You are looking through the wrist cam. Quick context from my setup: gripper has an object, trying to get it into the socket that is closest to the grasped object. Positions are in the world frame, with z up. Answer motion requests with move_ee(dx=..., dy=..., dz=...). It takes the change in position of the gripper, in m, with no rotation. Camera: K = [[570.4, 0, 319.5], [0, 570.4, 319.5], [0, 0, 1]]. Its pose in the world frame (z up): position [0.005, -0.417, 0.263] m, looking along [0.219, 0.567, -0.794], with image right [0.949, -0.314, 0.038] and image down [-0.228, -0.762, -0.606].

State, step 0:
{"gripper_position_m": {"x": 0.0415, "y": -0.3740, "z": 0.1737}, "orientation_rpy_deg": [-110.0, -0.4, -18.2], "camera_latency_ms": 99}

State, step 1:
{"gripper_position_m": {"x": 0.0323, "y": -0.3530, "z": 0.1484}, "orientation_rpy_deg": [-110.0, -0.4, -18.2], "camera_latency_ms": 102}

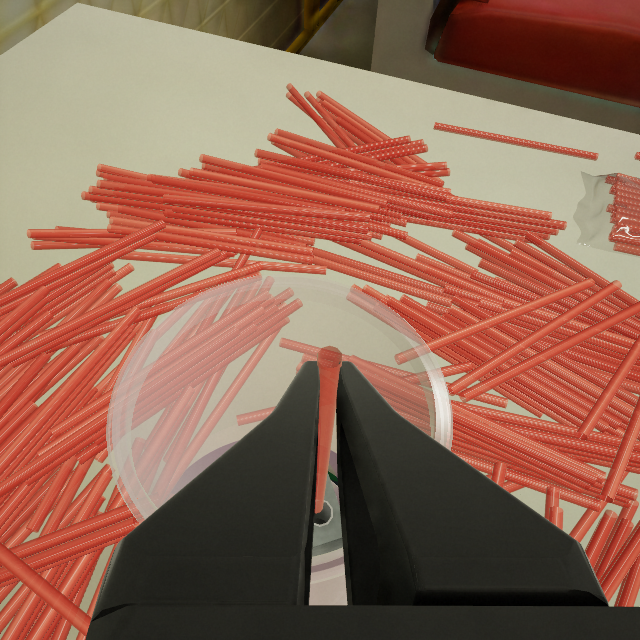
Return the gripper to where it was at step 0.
move_ee(dx=0.0092, dy=-0.0210, dz=0.0253)
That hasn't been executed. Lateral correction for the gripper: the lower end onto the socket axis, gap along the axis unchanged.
move_ee(dx=0.0017, dy=-0.0004, dz=0.0000)
